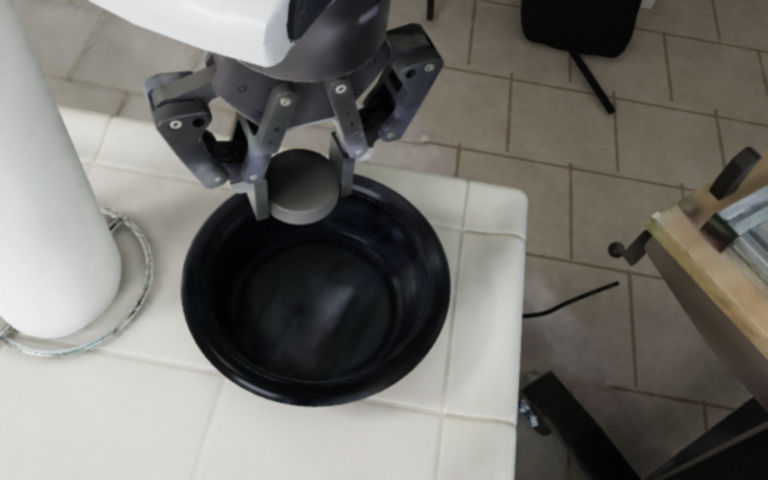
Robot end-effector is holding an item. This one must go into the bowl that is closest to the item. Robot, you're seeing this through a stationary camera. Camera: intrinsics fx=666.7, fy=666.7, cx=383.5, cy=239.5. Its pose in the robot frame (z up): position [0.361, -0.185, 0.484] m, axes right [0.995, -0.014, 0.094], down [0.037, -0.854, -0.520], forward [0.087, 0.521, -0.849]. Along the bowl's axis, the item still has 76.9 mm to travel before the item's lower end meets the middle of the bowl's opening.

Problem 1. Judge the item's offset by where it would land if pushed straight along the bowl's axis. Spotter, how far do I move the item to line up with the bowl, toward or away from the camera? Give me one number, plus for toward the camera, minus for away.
+11 mm
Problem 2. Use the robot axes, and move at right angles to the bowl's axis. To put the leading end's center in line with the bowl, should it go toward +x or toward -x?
+x
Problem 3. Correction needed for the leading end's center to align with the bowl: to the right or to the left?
Right
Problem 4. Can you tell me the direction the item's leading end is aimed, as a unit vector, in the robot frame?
[0.00, 0.00, -1.00]
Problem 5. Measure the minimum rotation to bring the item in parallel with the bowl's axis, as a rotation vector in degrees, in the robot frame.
[0, 0, 0]
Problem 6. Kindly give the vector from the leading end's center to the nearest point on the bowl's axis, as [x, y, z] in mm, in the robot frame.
[11.6, -10.1, 0.0]
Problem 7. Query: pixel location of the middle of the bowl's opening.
(317, 271)
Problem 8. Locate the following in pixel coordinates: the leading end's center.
(299, 192)
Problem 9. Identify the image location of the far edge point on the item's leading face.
(299, 161)
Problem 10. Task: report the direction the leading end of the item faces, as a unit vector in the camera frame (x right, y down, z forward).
[-0.10, 0.52, 0.85]
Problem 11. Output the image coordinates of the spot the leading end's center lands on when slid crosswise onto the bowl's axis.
(318, 207)
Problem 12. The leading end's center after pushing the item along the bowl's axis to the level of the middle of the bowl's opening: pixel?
(301, 257)
